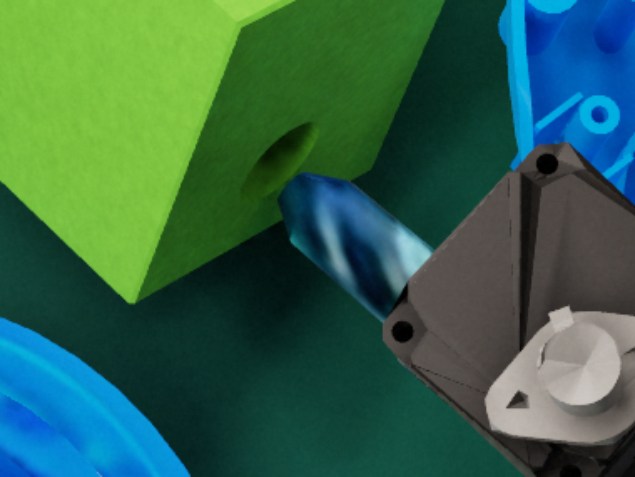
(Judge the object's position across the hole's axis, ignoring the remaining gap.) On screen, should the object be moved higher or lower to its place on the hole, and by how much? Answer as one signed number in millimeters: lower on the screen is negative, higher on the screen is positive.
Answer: +1.4 mm
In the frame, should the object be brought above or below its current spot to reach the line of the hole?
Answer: Above
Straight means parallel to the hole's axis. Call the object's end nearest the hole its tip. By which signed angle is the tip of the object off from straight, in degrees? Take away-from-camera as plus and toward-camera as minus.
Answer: +5.6°
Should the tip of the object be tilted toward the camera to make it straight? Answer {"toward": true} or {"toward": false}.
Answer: {"toward": true}
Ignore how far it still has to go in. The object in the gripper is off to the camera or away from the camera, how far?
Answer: Away from the camera, 3.7 mm.
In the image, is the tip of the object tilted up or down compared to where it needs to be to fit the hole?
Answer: down
